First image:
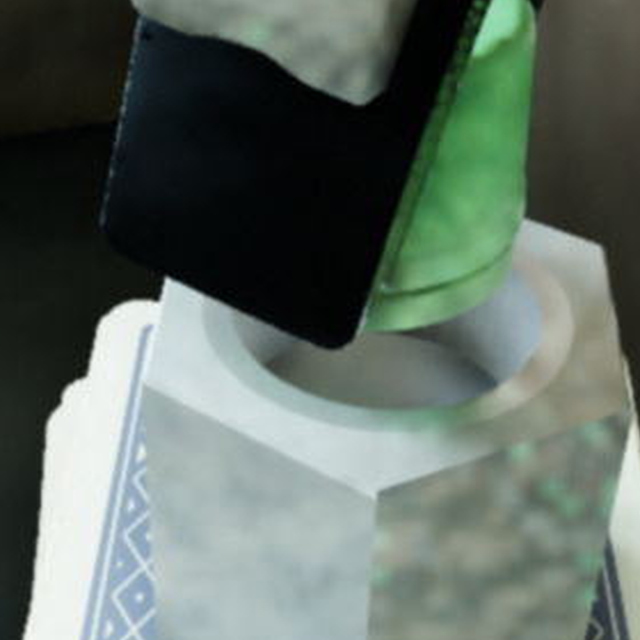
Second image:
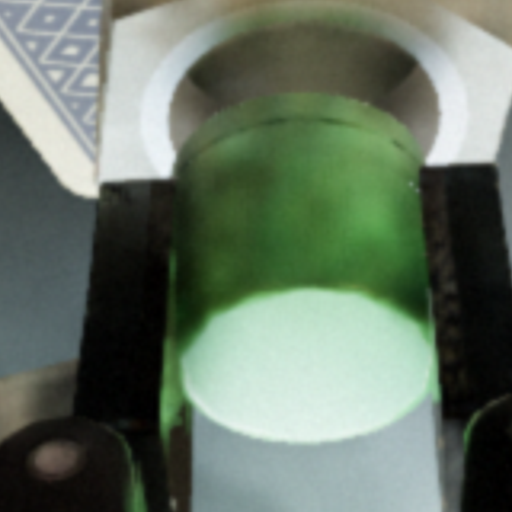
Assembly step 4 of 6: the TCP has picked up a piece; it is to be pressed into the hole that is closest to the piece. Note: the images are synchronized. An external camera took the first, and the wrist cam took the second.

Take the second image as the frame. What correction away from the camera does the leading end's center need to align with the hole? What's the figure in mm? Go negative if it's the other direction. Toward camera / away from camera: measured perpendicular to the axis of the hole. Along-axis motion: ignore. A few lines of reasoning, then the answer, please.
The second image: leading end at x=299, y=181, hole at x=304, y=122
The first image: leading end at x=364, y=244, hole at x=384, y=307
Let g be the gap along the axis, d the offset away from the second image's camera, and s the offset to the right in the second image
s ≈ -0.7 mm
In the second image it looks 5.6 mm out along the axis: 0.7 g + 0.71 d = 5.6
In the first image it looks -2.1 mm across the axis (right is positive): -0.94 d - 0.33 s = -2.1
Solving: g = 5.5 mm, d = 2.5 mm
So: -2.5
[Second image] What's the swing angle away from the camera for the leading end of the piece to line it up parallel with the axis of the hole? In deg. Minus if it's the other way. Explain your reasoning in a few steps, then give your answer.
Leading end at x=299, y=181
20 mm back along its center line: x=306, y=345
If it were straight, that would be at x=306, y=340
The difference has a component of 4.8 px further from the camera
At about 7.05 px/mm, that's 4.8 / 7.05 = 0.7 mm
Its back end leans asin(0.7 / 20) = 2° that way, so its leading end points nearer to the camera
So: 2
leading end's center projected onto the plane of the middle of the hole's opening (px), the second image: x=297, y=140
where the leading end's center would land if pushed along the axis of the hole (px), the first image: x=361, y=295
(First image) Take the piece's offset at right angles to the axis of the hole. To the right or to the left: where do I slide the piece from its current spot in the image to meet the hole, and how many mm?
To the right, 2.1 mm
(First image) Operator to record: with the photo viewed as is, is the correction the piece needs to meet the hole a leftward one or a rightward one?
Rightward
